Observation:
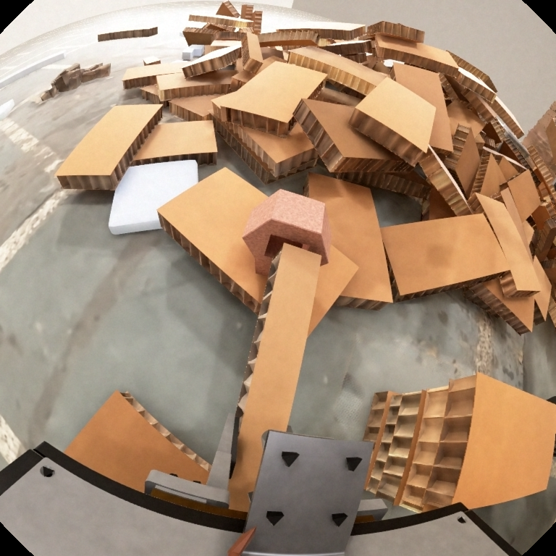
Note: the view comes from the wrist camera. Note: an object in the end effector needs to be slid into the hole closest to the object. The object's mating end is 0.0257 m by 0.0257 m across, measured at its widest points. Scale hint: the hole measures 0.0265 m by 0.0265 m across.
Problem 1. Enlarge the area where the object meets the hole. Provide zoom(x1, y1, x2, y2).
zoom(180, 200, 390, 410)
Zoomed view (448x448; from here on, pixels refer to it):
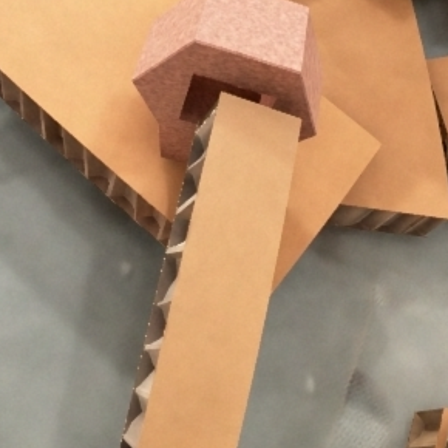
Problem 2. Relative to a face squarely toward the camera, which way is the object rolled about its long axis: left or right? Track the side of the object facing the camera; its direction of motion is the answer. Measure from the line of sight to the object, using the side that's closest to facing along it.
Right
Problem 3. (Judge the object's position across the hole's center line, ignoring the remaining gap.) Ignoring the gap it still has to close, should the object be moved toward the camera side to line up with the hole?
No
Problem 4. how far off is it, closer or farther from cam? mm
closer, 2.3 mm
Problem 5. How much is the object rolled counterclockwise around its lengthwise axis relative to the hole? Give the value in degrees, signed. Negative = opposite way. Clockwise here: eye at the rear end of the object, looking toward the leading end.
-6.3
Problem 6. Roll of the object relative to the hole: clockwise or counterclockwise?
Clockwise
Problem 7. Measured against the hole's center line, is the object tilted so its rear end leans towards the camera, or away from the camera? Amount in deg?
Away, 10.3 degrees
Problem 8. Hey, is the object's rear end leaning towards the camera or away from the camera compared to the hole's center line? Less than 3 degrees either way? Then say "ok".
Away
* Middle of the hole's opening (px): (225, 109)
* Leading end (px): (247, 120)
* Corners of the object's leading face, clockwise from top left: (221, 91), (301, 119), (269, 144), (197, 121)
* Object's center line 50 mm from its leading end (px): (213, 277)
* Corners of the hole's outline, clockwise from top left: (193, 72), (277, 98), (253, 140), (178, 119)
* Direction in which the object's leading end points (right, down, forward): [0.21, -0.92, 0.32]
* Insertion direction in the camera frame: [0.20, -0.85, 0.49]
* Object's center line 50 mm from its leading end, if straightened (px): (217, 270)
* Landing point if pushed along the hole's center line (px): (249, 109)
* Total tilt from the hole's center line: 10.3 degrees
